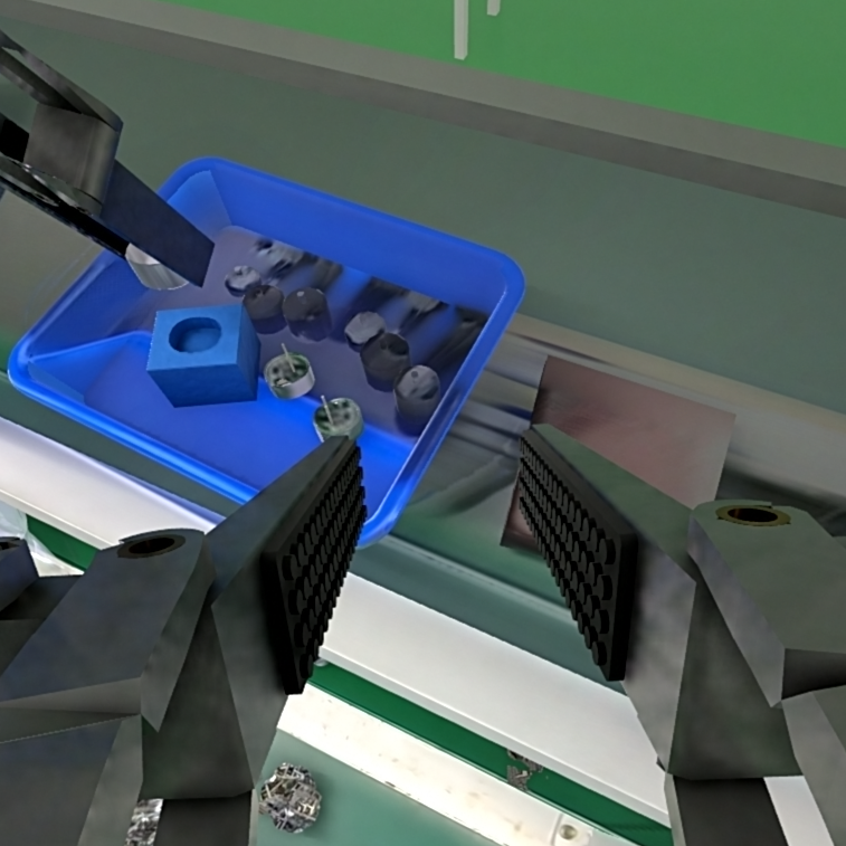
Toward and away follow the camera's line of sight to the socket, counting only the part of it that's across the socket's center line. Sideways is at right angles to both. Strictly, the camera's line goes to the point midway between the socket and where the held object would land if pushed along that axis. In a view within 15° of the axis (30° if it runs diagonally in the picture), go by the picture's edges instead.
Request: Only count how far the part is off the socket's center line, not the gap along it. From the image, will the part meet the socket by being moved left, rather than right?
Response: Yes
